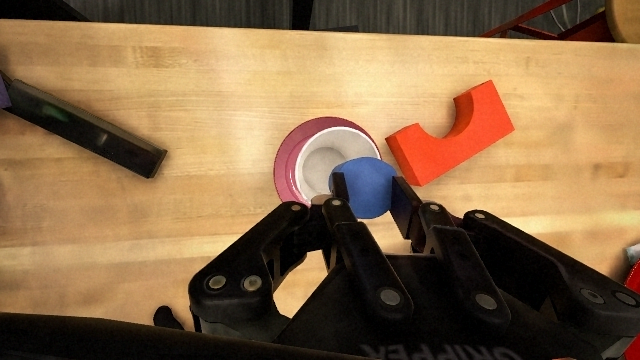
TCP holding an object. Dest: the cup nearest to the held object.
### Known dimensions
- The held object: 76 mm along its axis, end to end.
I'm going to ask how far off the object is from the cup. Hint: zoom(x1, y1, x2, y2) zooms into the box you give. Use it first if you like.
zoom(280, 100, 490, 310)
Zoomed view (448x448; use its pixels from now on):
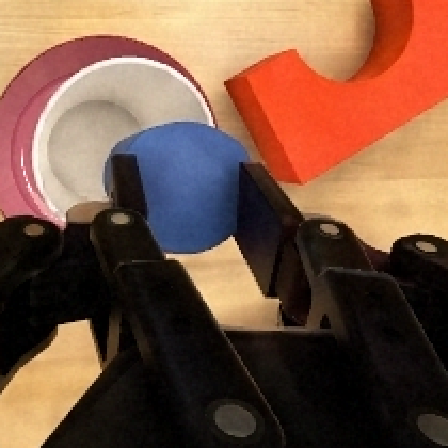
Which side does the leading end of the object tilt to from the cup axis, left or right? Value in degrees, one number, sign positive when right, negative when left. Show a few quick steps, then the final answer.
Leading end at (150, 177)
50 mm back along its center line: (174, 183)
If it were straight, that would be at (187, 185)
The difference has a component of 13.3 px left
At about 2.93 px/mm, that's 13.3 / 2.93 = 4.5 mm
Its tail end leans asin(4.5 / 50) = 5° that way, so its leading end points right
Answer: 5
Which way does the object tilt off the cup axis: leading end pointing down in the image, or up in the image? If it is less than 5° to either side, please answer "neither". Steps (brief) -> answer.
Leading end at (150, 177)
50 mm back along its center line: (174, 183)
If it were straight, that would be at (187, 185)
The difference has a component of 2.5 px up in the image
At about 3.01 px/mm, that's 2.5 / 3.01 = 0.8 mm
Its tail end leans asin(0.8 / 50) = 1° that way, so its leading end points down in the image
Answer: neither
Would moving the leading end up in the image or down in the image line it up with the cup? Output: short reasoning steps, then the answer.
Leading end at (150, 177), cup at (126, 150)
Gap along the axis ≈ 4.9 mm
Pushed straight in, it lands at (147, 176)
Its miss has a component of 26.6 px down in the image
Scale that way ≈ 2.35 px/mm
Offset = 26.6 / 2.35 = 11.3 mm
Answer: Up
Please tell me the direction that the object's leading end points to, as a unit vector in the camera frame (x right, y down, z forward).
[-0.04, -0.03, 1.00]
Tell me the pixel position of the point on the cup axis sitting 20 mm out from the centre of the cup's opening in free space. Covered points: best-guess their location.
(136, 150)
